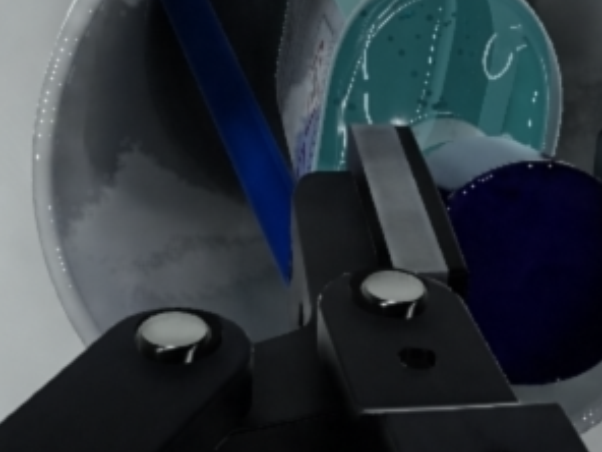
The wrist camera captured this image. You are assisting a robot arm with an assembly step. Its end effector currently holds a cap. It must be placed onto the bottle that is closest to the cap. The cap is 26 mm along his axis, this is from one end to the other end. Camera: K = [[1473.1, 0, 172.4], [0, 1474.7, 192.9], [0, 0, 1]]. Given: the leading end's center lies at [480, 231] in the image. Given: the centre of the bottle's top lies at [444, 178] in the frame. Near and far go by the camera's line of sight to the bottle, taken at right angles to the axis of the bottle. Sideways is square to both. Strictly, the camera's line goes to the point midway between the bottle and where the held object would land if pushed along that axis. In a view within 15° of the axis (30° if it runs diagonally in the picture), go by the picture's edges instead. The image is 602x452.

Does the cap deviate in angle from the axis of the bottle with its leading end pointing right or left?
left
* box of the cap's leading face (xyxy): [384, 136, 575, 324]
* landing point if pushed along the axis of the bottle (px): [455, 188]
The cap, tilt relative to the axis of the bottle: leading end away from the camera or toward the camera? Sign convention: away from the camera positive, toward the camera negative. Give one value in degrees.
7
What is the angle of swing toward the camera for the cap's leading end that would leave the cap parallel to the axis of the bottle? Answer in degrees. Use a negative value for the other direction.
7
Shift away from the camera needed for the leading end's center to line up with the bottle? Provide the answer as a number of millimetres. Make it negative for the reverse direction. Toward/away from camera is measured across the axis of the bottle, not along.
-2.0
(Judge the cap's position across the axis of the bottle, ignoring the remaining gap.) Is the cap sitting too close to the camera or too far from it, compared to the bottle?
Too far
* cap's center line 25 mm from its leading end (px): [531, 273]
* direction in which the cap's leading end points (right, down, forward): [0.00, -0.14, 0.99]
